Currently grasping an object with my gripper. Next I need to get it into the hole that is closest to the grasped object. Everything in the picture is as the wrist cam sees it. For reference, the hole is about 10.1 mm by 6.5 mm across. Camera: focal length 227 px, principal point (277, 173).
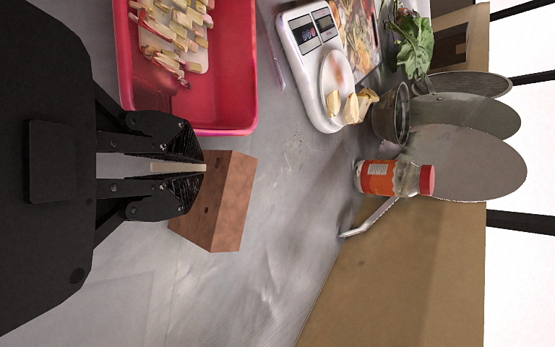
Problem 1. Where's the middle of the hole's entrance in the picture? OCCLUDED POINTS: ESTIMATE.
(217, 162)

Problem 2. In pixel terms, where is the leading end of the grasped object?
(205, 167)

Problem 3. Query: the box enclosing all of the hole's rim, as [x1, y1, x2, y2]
[214, 157, 220, 168]

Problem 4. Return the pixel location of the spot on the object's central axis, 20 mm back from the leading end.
(184, 167)

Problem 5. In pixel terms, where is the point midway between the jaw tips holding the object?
(199, 167)

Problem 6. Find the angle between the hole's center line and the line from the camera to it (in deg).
58

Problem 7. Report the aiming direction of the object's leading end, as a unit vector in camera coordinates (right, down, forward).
[0.65, -0.01, 0.76]

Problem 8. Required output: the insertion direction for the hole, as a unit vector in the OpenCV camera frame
[0.64, 0.21, 0.74]

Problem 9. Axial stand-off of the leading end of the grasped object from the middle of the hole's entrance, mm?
11 mm

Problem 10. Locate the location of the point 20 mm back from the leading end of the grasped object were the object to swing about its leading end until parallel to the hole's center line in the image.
(184, 162)

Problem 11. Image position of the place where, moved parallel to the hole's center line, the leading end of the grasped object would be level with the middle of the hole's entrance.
(215, 170)

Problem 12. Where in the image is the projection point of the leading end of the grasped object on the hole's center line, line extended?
(207, 160)

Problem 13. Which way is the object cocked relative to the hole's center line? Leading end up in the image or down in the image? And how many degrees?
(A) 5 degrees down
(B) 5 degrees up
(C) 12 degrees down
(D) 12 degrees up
D

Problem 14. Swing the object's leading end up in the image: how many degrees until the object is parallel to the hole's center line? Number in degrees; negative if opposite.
-12

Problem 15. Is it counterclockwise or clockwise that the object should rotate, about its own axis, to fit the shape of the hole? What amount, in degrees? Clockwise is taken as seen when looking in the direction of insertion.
Can't tell exactly from this view: somewhere between 18 degrees clockwise and 37 degrees counterclockwise. I'd look again from closer, or from another side.

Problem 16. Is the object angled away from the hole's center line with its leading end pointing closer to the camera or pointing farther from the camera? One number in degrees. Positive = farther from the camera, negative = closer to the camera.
3
